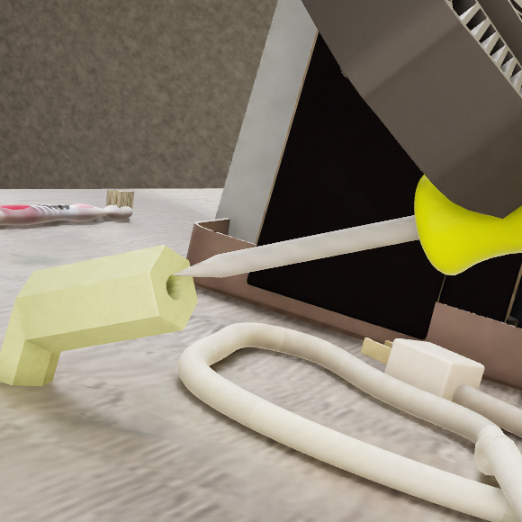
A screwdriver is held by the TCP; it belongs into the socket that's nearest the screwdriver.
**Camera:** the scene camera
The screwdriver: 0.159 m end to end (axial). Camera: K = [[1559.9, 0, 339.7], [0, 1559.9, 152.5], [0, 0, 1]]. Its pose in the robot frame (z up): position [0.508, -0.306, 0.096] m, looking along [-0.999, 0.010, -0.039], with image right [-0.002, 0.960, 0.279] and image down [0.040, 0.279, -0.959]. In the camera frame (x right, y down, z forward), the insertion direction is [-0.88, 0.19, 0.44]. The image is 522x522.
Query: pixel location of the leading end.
x=178, y=274
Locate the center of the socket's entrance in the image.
x=174, y=287
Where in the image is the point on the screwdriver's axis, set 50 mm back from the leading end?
x=354, y=239
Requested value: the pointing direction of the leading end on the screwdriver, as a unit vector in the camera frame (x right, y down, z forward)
[-0.88, 0.20, 0.43]
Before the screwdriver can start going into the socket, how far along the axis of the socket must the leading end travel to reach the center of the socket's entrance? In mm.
1.5 mm
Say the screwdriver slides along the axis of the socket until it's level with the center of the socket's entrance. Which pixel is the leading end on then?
x=173, y=275
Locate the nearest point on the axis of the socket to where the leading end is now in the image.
x=179, y=286
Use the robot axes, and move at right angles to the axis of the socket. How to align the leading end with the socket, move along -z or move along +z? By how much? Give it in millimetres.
-z, 2.8 mm
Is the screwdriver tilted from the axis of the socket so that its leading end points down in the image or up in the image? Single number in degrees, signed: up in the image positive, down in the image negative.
0
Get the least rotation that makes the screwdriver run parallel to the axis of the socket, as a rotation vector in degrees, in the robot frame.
[0, 0, 0]
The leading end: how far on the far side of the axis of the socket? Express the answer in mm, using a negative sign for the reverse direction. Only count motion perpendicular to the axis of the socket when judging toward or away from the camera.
0.7
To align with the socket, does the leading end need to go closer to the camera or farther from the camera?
closer
